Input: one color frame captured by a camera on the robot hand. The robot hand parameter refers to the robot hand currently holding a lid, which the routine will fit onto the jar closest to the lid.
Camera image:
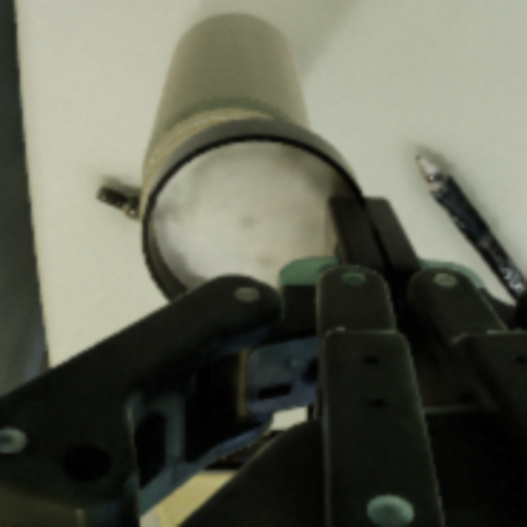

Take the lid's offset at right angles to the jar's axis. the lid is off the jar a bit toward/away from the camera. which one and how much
toward, 1.7 mm

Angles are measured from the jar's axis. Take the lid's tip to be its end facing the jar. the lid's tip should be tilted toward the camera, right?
yes

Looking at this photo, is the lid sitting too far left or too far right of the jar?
It's sitting too far right.

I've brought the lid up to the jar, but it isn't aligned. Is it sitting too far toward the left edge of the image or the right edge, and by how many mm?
The right edge, 6.2 mm

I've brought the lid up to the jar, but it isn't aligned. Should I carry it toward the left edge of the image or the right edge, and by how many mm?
The left edge, 6.2 mm
